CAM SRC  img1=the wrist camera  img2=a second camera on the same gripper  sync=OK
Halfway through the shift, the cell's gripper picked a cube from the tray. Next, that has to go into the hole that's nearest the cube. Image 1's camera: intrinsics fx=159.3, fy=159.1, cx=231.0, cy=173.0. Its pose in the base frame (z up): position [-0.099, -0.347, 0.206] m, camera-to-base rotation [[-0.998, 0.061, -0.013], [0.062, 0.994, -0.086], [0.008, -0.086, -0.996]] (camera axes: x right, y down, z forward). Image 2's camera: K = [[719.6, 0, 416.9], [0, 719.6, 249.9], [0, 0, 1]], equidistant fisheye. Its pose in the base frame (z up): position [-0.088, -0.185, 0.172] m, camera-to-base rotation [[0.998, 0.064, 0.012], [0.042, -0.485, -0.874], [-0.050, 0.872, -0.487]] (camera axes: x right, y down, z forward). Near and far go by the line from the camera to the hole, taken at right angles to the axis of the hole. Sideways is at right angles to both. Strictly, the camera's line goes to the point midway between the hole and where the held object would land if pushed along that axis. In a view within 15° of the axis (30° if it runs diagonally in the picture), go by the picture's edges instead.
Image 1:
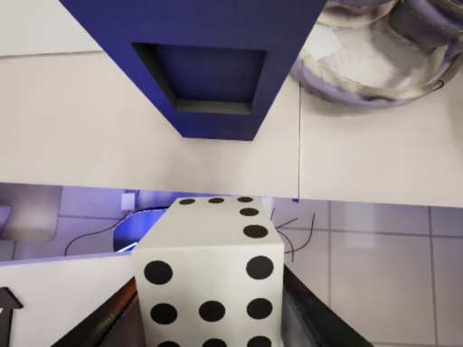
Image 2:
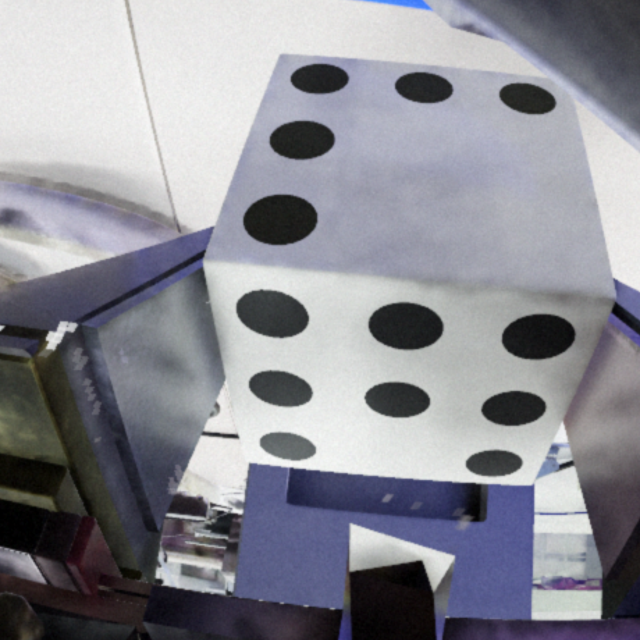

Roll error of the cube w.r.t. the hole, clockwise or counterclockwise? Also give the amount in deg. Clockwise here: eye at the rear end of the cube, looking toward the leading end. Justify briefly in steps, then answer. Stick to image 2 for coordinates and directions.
Across its leading end, its midline runs from (267, 349) to (526, 372)
Matched to the hole, that would run from (267, 351) to (526, 370)
So it's rolled about 1° clockwise
Final answer: Clockwise, 1°

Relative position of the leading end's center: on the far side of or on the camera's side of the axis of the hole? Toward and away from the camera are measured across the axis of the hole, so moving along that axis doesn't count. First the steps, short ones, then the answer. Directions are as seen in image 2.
Image 2: leading end at (397, 362), hole at (394, 418)
Image 1: leading end at (214, 213), hole at (209, 89)
Let g be the gap along the axis, d the offset away from image 2's camera, and s the offset to the right in image 2
s ≈ -5.0 mm
In image 2 it looks 11.4 mm out along the axis: 0.29 g + 0.96 d + 0.04 s = 11.4
In image 1 it looks 59.5 mm out along the axis: 0.85 g + 0.52 d - 0.08 s = 59.5
Solving: g = 76.2 mm, d = -10.9 mm
Final answer: Camera's side

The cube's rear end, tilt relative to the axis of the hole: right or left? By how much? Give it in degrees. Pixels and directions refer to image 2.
Left, 9°

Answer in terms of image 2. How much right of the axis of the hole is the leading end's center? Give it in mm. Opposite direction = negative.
-5.0

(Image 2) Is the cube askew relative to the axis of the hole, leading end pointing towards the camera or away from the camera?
Towards

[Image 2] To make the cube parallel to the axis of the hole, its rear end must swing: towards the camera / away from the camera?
Towards

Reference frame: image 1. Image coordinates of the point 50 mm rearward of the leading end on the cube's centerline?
(218, 289)

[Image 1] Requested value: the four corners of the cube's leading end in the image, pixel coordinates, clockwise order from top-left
(177, 197), (256, 194), (285, 243), (128, 250)

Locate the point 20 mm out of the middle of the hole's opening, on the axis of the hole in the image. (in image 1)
(207, 119)

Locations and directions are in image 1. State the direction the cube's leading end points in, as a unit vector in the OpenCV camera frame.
[-0.03, -0.98, -0.19]

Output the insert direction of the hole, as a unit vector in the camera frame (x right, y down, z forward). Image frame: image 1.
[0.05, -1.00, 0.09]

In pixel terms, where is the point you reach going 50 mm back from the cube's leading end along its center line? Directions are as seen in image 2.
(415, 187)

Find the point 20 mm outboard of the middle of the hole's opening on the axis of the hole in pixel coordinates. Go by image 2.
(402, 400)

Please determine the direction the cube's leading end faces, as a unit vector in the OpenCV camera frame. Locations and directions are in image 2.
[-0.08, 0.71, 0.70]

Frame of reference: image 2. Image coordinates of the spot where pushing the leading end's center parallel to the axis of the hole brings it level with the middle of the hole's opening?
(367, 441)

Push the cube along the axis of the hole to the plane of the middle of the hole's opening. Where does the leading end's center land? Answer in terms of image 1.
(221, 81)
